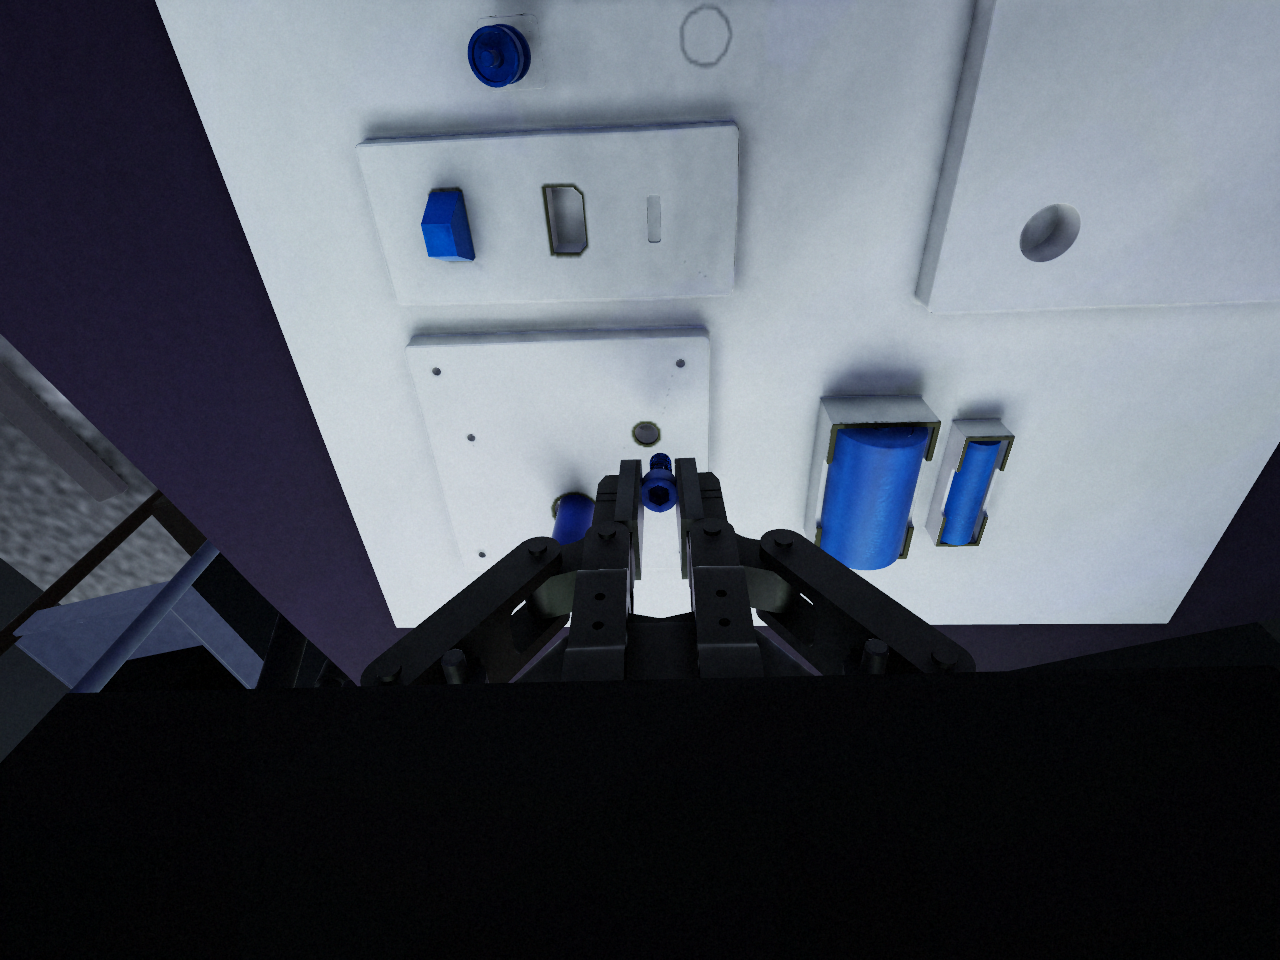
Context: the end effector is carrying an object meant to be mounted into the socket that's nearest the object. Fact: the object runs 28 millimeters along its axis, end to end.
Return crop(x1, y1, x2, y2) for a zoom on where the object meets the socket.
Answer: crop(610, 410, 760, 560)
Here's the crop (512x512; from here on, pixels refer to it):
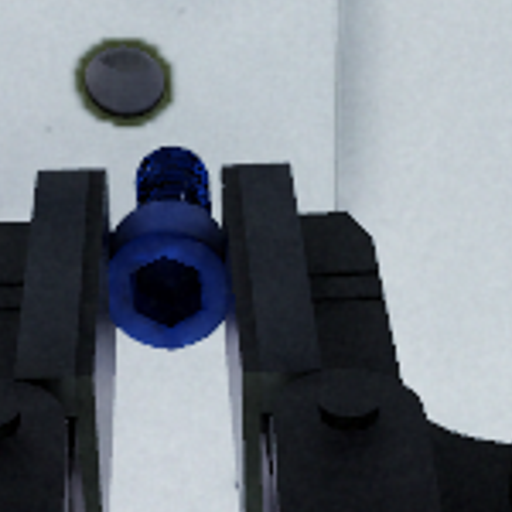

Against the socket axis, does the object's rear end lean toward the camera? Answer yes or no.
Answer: Yes

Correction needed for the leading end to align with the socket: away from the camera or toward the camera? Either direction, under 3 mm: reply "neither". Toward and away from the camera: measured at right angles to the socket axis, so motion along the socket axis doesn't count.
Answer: neither

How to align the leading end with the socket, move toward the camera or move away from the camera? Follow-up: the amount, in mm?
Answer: Away, 0.3 mm
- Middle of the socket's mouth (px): (125, 82)
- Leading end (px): (172, 178)
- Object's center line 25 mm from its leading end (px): (168, 277)
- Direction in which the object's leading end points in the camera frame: [0.04, -0.41, 0.91]
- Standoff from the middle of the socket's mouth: 20.0 mm
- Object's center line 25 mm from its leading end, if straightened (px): (170, 320)
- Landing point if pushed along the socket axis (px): (173, 81)
